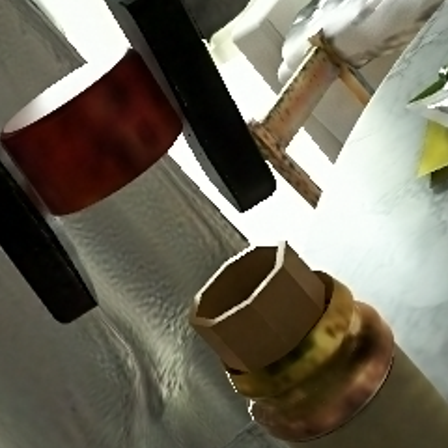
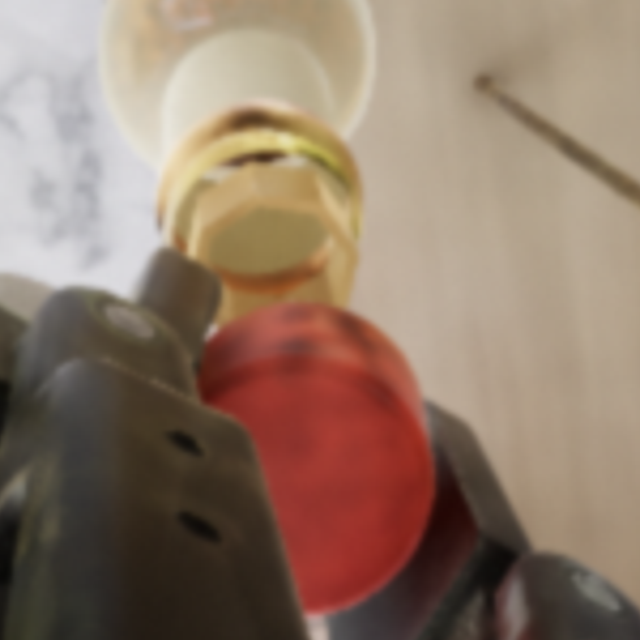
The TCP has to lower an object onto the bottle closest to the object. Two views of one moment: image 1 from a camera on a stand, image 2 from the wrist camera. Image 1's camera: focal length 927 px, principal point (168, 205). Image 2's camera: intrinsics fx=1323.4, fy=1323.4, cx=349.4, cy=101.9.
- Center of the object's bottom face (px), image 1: (115, 167)
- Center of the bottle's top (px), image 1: (236, 281)
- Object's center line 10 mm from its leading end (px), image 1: (78, 112)
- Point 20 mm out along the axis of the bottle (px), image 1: (152, 187)
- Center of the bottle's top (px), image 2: (274, 272)
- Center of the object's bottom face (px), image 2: (297, 423)
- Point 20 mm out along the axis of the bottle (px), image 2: (289, 361)
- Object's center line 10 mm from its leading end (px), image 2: (297, 474)
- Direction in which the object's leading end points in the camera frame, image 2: [-0.04, -0.21, 0.98]
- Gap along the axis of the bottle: 25.4 mm
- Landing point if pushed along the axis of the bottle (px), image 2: (277, 302)
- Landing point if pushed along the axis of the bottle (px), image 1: (221, 285)
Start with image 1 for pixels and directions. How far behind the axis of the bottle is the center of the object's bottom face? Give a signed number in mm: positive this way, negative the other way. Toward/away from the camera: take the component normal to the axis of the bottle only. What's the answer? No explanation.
3.1
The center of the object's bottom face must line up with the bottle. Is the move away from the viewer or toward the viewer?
Toward
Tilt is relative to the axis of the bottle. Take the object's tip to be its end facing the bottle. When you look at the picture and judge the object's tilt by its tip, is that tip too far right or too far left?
The tip is too far left.
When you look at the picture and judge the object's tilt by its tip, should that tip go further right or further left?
The tip should go further right.
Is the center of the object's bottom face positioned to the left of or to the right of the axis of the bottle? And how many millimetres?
Left, 2.1 mm
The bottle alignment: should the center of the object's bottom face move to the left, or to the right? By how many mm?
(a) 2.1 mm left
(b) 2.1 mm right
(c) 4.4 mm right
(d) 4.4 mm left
b
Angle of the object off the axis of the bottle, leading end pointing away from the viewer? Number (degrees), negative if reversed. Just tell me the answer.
3
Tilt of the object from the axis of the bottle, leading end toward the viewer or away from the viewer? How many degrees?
Away, 3°
